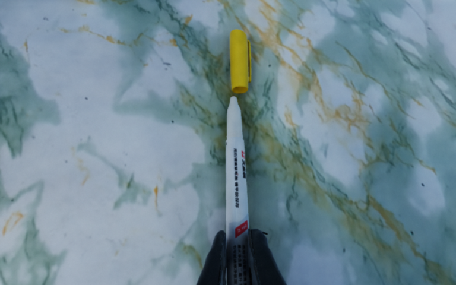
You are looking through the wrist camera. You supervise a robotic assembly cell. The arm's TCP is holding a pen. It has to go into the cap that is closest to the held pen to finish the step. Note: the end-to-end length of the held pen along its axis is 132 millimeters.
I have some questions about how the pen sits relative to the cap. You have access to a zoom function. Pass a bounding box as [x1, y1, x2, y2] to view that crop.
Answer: [180, 70, 280, 170]
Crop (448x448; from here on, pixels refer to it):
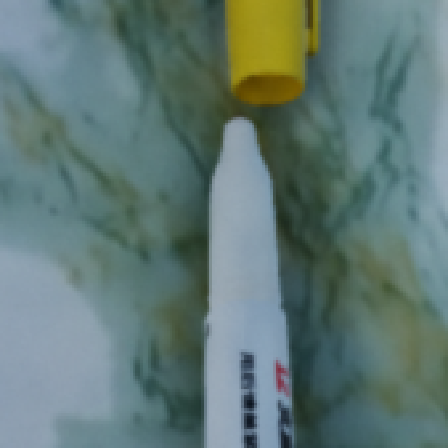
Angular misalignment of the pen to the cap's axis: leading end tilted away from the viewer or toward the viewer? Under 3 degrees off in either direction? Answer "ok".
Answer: away
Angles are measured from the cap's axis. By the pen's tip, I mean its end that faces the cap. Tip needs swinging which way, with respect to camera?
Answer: Toward the camera.
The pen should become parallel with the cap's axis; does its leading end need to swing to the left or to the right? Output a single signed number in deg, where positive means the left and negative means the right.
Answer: -0.7
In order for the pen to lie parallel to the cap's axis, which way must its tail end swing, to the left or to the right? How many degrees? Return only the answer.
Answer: left, 0.7 degrees
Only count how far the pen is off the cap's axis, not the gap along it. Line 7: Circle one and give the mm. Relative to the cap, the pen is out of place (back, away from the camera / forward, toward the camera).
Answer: Forward, toward the camera, 4 mm
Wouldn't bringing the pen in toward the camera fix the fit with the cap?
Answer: No
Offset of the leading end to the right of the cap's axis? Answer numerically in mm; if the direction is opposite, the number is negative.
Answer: -4
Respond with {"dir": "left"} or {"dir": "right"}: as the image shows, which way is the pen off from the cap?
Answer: {"dir": "left"}
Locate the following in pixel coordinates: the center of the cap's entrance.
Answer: (268, 89)
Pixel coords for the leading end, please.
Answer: (239, 113)
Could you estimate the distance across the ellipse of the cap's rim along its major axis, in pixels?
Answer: 65 px
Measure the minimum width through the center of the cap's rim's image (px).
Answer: 31 px
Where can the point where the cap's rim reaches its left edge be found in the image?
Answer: (235, 91)
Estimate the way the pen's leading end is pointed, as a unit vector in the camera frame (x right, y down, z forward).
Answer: [-0.01, -0.87, 0.49]
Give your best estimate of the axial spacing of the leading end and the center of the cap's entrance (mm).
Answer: 5 mm
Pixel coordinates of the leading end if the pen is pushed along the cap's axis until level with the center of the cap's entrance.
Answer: (238, 78)
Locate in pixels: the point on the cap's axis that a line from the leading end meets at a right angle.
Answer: (269, 124)
